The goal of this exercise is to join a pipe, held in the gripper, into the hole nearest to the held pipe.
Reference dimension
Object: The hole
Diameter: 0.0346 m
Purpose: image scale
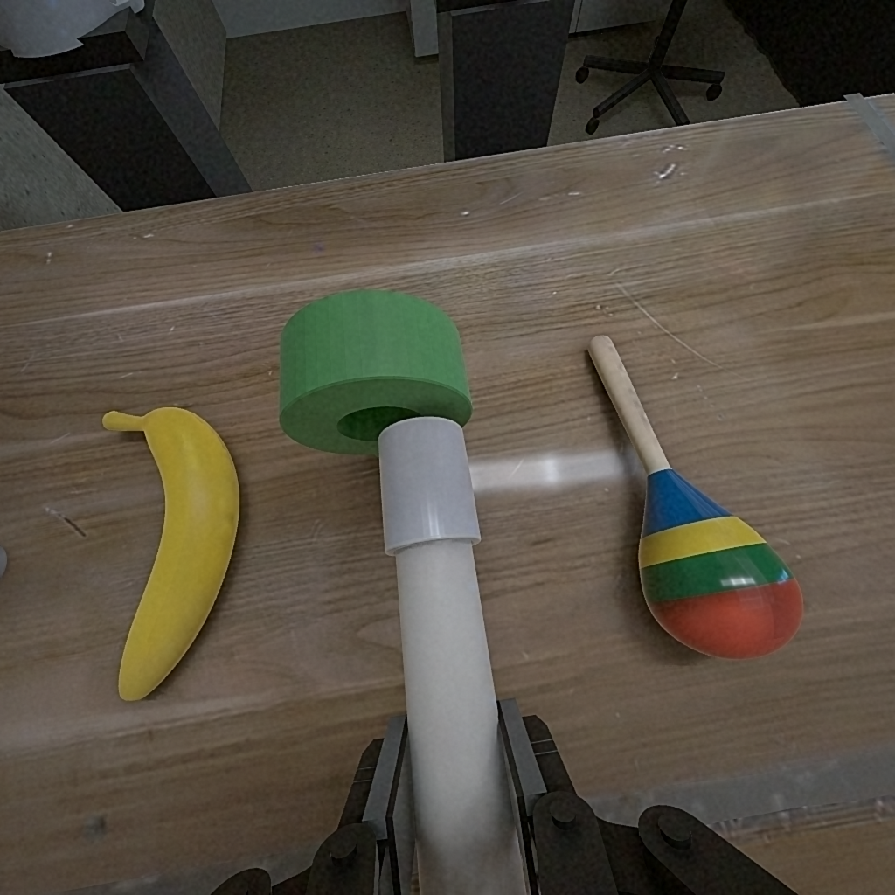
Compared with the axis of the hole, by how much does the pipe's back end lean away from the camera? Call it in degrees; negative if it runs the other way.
-5

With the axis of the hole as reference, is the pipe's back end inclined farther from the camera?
no

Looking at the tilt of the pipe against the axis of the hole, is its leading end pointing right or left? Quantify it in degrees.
1° right
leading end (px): (421, 436)
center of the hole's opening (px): (381, 425)
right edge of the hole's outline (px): (424, 421)
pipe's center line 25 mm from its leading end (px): (427, 496)
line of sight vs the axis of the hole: 67°
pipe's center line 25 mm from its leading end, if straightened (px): (428, 498)
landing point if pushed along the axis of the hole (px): (419, 421)
